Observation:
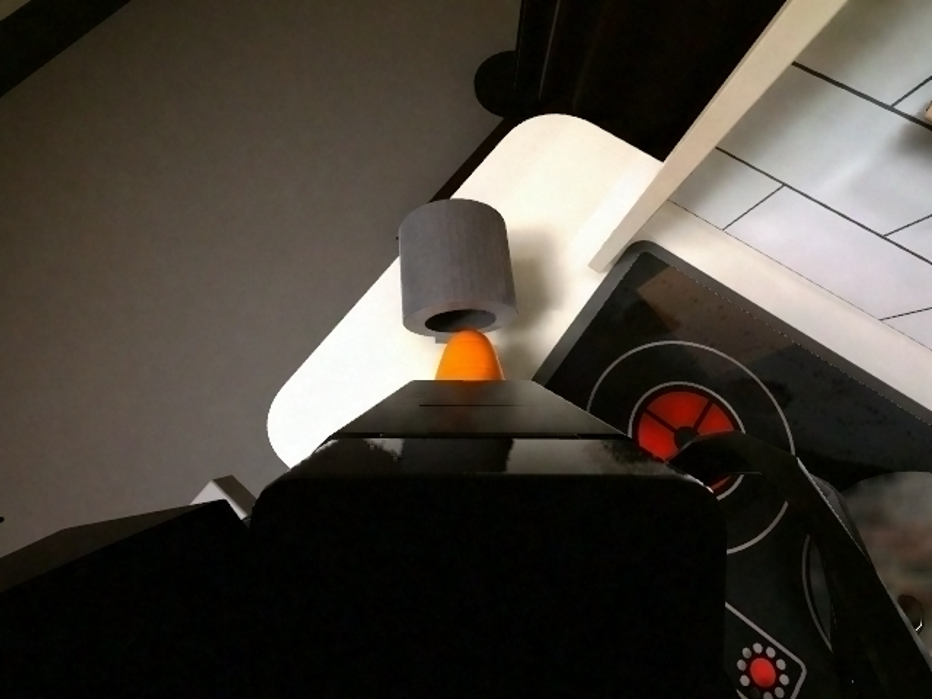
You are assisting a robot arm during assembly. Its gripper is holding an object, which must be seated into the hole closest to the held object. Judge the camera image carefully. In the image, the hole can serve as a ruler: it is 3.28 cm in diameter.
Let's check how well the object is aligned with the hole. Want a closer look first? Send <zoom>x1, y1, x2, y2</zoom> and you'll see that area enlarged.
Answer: <zoom>380, 260, 550, 430</zoom>
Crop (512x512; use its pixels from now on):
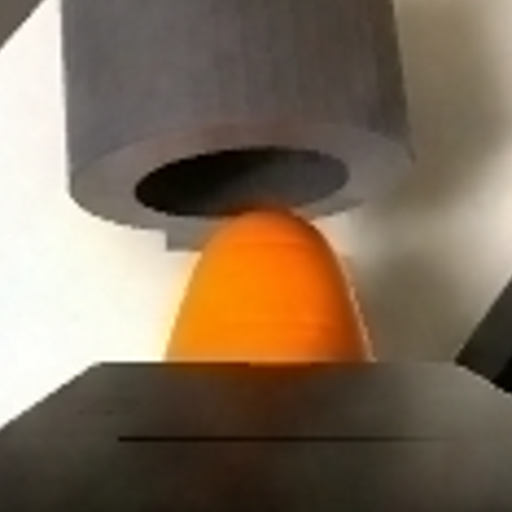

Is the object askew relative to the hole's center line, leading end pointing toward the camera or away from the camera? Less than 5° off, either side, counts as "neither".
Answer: neither

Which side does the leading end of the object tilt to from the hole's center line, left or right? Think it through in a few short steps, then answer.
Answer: Leading end at [269, 212]
10 mm back along its center line: [269, 279]
If it were straight, that would be at [276, 279]
The difference has a component of 7.3 px left
At about 6.88 px/mm, that's 7.3 / 6.88 = 1.1 mm
Its tail end leans asin(1.1 / 10) = 6° that way, so its leading end points right
=> Right

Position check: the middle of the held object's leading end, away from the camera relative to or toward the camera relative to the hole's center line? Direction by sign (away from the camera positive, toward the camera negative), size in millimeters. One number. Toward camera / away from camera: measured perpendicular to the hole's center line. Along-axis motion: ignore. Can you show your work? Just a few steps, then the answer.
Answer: Leading end at [269, 212], hole at [242, 187]
Gap along the axis ≈ 4.9 mm
Pushed straight in, it lands at [266, 181]
Its miss has a component of 3.6 px toward the camera
Scale that way ≈ 2.09 px/mm
Offset = 3.6 / 2.09 = 1.7 mm
=> -1.7
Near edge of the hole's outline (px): [237, 148]
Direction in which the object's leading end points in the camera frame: [0.01, -0.98, 0.22]
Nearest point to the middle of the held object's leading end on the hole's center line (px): [245, 218]
